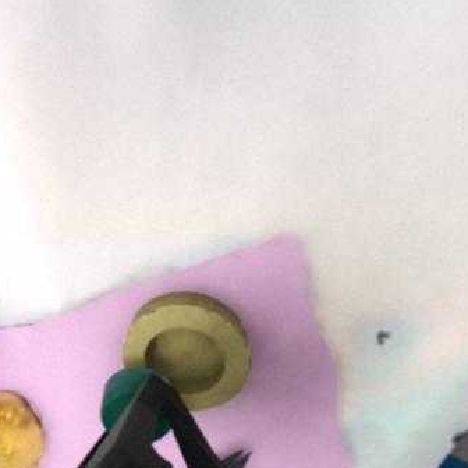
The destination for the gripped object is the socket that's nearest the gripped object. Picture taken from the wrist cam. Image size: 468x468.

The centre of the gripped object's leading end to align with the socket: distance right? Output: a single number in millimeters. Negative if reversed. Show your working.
Leading end at x=138, y=395, socket at x=184, y=362
Gap along the axis ≈ 4.7 mm
Pushed straight in, it lands at x=140, y=388
Its miss has a component of 38.3 px left
Scale that way ≈ 2.1 px/mm
Offset = 38.3 / 2.1 = 18.2 mm
Answer: 18.2

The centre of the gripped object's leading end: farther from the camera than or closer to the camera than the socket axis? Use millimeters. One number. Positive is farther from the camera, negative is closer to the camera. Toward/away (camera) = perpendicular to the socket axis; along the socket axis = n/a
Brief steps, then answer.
Leading end at x=138, y=395, socket at x=184, y=362
Gap along the axis ≈ 4.7 mm
Pushed straight in, it lands at x=140, y=388
Its miss has a component of 35.1 px farther from the camera
Scale that way ≈ 1.66 px/mm
Offset = 35.1 / 1.66 = 21.1 mm
Answer: 21.1

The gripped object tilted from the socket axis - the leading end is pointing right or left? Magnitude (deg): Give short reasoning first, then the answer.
Leading end at x=138, y=395
10 mm back along its center line: x=137, y=411
If it were straight, that would be at x=134, y=410
The difference has a component of 3.2 px right
At about 2.19 px/mm, that's 3.2 / 2.19 = 1.5 mm
Its tail end leans asin(1.5 / 10) = 9° that way, so its leading end points left
Answer: 9 deg left
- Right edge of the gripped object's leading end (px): x=173, y=399
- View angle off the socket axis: 38 deg
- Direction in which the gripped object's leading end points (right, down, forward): [0.03, -0.41, 0.91]
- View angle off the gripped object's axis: 43 deg
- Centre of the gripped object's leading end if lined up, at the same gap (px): x=183, y=368
